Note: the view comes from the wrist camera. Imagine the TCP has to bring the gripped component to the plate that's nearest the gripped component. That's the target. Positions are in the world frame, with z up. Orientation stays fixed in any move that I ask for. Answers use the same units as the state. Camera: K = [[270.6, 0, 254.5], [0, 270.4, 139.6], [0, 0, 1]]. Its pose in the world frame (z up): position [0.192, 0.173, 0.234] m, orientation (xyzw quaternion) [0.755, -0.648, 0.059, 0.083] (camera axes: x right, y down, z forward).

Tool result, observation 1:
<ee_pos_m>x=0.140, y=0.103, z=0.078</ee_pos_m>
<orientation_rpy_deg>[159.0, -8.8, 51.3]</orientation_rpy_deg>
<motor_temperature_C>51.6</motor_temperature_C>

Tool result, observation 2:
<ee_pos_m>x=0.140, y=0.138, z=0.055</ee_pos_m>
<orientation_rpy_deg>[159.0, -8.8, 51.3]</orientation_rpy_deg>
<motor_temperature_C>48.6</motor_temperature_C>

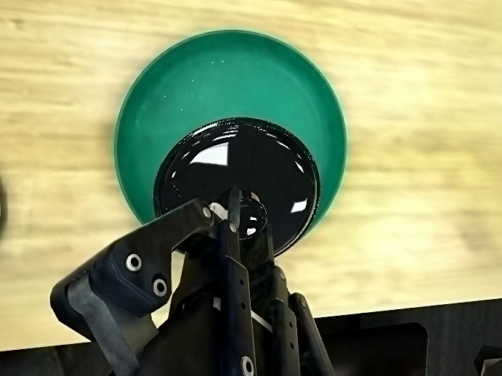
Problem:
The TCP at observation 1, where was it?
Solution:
x=0.140, y=0.103, z=0.078

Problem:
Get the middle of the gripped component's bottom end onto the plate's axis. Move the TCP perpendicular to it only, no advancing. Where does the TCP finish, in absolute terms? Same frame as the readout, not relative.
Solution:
x=0.175, y=0.141, z=0.055
